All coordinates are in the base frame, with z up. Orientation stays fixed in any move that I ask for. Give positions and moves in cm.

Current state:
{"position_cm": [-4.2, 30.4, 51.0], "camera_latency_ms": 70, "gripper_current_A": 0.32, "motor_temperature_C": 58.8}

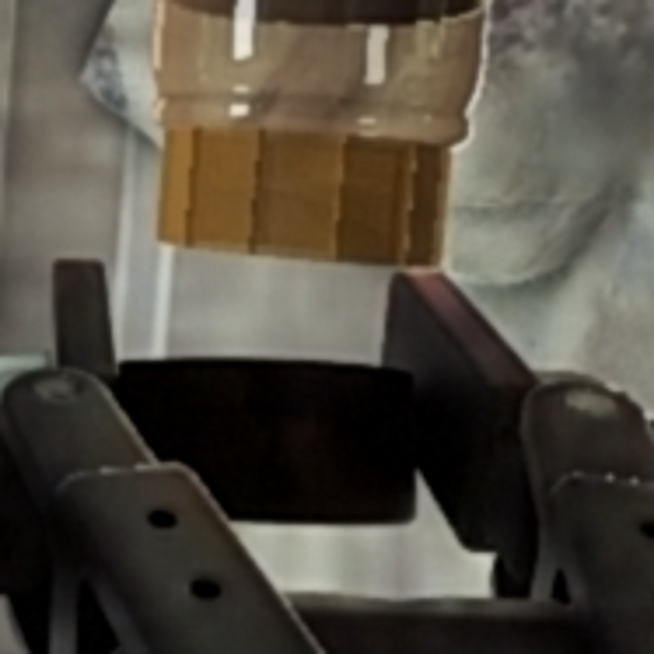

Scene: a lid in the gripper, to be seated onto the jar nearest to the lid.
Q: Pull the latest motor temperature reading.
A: 58.8 C

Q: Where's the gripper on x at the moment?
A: -4.2

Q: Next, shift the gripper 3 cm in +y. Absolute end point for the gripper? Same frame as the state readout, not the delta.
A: [-4.2, 33.4, 51.0]
